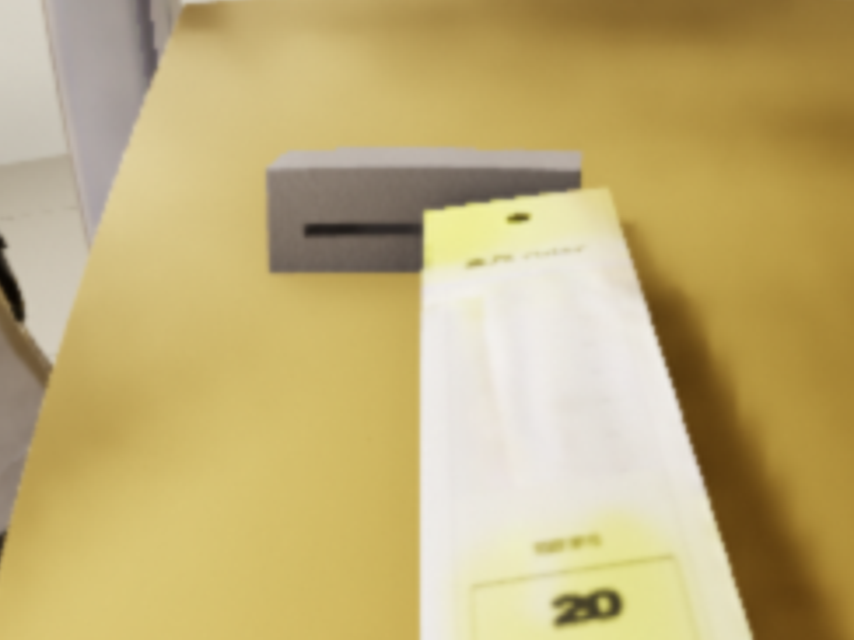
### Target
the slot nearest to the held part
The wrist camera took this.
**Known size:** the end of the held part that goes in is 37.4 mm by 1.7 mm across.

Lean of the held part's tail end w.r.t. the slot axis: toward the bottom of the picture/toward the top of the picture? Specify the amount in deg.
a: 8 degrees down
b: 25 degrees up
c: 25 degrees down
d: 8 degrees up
a
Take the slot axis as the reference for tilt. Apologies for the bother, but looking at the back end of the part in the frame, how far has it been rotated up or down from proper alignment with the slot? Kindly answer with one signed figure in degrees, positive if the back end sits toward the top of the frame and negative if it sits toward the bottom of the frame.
-8°
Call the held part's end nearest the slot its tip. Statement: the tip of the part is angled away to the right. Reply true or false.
false
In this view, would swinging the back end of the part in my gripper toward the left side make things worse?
No
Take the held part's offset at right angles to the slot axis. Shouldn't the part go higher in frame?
No
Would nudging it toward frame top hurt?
Yes
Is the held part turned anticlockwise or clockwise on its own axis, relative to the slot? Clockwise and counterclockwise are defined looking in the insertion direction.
anticlockwise
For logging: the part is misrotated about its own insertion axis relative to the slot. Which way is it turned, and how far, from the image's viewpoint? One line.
counterclockwise 9 degrees
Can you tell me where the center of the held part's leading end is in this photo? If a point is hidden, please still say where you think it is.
[516, 200]
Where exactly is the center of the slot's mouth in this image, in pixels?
[395, 229]
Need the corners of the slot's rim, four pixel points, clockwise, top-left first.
[303, 223], [488, 223], [487, 236], [304, 236]
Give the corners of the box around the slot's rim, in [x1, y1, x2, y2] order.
[303, 223, 488, 236]
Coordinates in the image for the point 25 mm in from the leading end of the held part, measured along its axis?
[522, 243]
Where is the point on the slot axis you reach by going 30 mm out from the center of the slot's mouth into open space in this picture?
[374, 263]
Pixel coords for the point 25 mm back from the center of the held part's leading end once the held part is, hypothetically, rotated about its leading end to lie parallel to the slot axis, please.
[508, 226]
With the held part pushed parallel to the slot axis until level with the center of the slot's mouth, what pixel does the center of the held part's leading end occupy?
[516, 199]
